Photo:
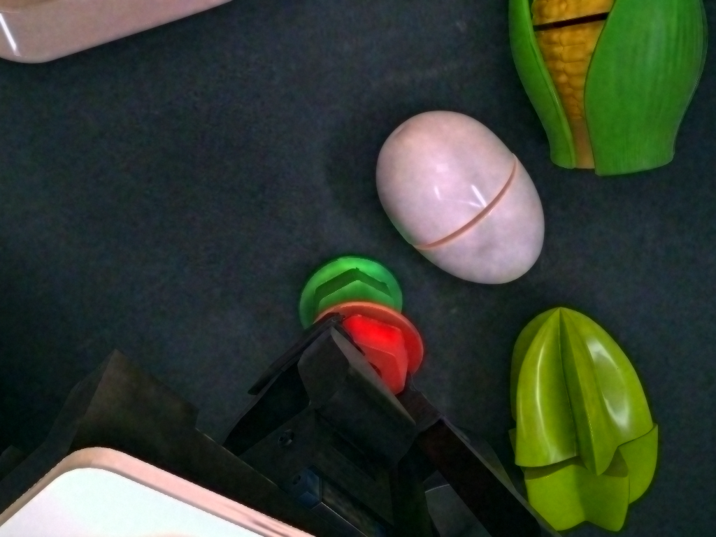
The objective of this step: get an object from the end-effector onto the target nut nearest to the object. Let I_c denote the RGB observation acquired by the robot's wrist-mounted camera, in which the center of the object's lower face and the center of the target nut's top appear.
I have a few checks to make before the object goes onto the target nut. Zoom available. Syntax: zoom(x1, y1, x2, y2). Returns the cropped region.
zoom(300, 260, 480, 440)
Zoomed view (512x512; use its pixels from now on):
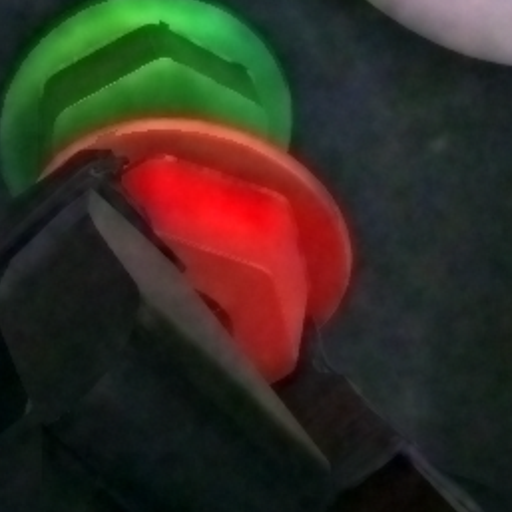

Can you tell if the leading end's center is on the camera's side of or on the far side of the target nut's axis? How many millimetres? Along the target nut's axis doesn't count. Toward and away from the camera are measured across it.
3.1 mm to the far side

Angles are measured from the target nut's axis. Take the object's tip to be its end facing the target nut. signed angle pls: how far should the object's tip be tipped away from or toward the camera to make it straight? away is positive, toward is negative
+11°

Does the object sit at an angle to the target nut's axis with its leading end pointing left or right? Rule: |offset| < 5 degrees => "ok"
right

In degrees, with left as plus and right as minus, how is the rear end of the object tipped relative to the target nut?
+22°

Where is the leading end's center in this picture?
(188, 239)

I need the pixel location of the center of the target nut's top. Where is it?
(159, 173)

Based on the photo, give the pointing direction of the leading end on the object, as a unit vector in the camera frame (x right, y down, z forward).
[0.16, -0.60, 0.78]

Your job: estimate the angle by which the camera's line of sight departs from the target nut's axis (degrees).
26

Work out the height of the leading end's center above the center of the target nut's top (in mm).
10.6

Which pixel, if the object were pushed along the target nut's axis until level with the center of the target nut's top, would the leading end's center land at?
(172, 195)
